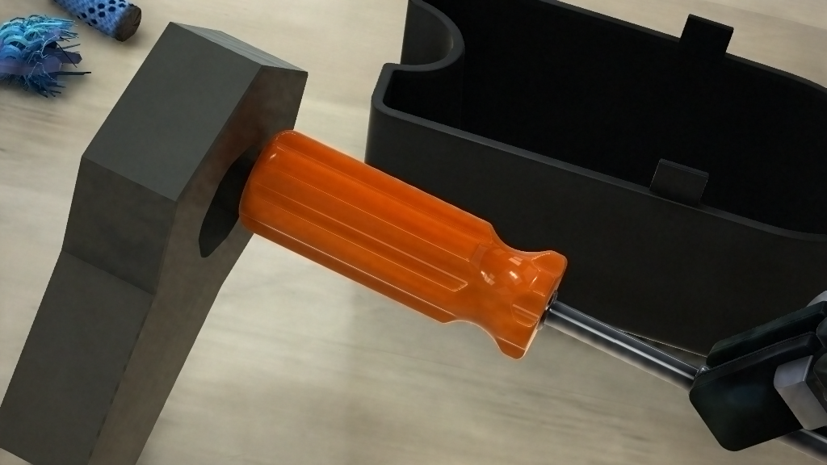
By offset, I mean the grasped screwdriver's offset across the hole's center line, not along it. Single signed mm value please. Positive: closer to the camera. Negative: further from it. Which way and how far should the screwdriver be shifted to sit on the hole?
-3
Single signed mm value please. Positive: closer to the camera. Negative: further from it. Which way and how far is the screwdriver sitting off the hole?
3
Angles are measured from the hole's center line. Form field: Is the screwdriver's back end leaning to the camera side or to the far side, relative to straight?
The back end leans 6° to the far side.
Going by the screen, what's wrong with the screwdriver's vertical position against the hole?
It's high
